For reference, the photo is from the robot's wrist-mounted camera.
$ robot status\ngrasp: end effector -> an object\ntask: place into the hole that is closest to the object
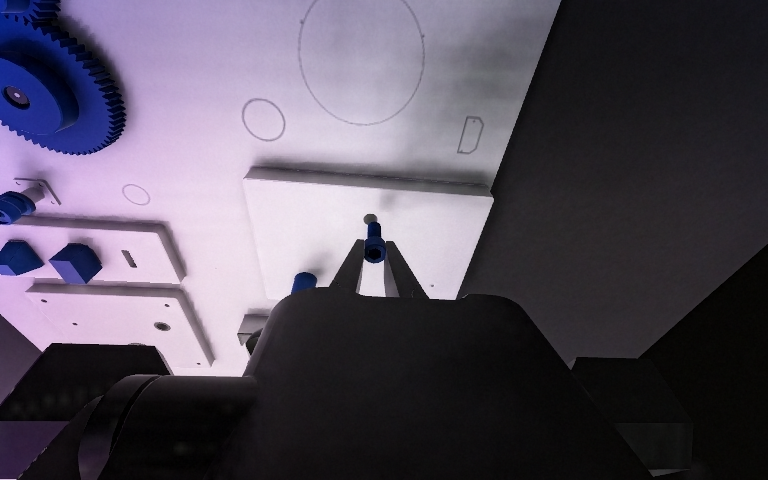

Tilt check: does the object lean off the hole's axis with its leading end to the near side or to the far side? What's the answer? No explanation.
far side
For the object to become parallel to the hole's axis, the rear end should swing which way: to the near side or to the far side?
far side
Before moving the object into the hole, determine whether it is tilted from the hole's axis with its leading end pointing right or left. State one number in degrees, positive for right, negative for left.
0.2
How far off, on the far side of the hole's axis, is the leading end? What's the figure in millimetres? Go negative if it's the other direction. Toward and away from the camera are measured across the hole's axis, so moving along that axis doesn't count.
-2.4
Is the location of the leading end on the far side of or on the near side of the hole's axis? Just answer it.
near side
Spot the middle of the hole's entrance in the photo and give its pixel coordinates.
(370, 219)
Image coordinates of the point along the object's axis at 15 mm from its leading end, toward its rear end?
(374, 240)
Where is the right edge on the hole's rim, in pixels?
(377, 219)
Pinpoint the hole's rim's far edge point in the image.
(370, 225)
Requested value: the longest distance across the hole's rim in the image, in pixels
14
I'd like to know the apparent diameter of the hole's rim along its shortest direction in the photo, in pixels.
11
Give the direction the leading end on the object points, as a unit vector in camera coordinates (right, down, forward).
[-0.03, -0.54, 0.84]
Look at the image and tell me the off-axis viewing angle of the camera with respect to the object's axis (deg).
30.2
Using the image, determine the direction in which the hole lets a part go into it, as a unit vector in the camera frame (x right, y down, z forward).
[-0.04, -0.62, 0.78]
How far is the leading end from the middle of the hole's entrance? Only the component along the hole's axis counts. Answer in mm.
11.1 mm
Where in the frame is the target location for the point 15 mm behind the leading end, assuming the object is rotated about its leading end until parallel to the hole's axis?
(374, 242)
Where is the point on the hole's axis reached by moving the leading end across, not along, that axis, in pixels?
(370, 230)
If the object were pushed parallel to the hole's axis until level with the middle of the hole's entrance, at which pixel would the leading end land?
(374, 216)
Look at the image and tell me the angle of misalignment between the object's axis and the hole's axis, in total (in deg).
5.9
